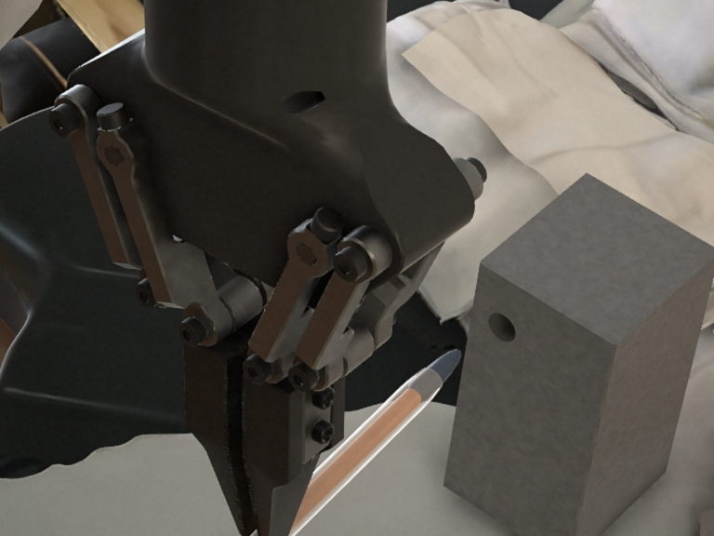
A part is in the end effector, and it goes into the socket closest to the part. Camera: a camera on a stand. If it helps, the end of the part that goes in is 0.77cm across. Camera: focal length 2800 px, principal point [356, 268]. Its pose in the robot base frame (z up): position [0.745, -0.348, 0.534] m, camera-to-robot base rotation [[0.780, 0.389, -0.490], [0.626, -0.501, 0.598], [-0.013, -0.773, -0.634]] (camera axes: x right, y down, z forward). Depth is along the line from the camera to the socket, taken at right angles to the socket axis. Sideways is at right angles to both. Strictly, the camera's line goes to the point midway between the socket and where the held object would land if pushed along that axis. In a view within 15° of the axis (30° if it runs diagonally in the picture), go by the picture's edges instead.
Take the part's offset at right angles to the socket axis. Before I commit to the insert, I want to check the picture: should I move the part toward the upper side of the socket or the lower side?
Move it toward the lower side in the picture.

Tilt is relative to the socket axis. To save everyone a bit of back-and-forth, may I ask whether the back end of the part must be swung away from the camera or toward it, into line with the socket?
Toward

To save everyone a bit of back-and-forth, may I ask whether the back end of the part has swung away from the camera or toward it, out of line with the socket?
Away

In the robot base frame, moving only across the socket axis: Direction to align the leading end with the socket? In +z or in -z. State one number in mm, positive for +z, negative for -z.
-4

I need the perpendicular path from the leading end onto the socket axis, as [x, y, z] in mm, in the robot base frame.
[0.5, 0.0, -3.6]

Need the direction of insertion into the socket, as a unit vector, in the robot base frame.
[0.00, 1.00, 0.00]

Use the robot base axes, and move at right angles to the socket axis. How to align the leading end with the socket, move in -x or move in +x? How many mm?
0 mm

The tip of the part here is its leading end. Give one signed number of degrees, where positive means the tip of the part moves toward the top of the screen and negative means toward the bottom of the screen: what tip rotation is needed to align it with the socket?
-3

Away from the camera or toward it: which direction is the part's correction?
Away from the camera.
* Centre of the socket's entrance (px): [501, 327]
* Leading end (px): [459, 351]
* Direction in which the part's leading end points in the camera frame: [0.62, -0.57, 0.54]
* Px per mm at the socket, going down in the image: 4.0
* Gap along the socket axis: 17 mm
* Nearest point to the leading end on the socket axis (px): [460, 363]
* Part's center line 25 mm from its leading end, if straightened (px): [397, 404]
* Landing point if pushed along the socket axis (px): [500, 315]
